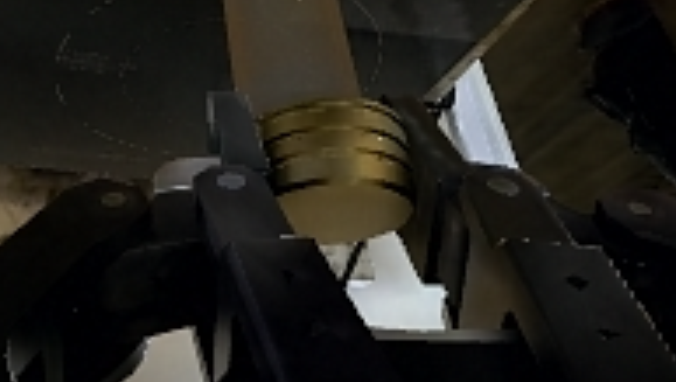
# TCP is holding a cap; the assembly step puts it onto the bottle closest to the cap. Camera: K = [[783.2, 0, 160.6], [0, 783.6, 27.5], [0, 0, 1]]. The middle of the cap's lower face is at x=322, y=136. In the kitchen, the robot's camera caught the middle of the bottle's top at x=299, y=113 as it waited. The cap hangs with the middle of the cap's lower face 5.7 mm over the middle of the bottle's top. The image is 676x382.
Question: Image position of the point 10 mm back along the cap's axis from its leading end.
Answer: x=328, y=183
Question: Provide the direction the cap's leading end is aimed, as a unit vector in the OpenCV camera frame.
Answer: [0.01, -0.82, 0.58]
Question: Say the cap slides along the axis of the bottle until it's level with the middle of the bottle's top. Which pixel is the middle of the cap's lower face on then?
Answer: x=317, y=111
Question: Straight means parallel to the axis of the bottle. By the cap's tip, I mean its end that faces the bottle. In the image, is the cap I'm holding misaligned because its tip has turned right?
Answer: Yes
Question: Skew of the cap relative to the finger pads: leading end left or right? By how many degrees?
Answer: 0.1° left
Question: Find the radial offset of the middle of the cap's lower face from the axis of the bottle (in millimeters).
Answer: 4
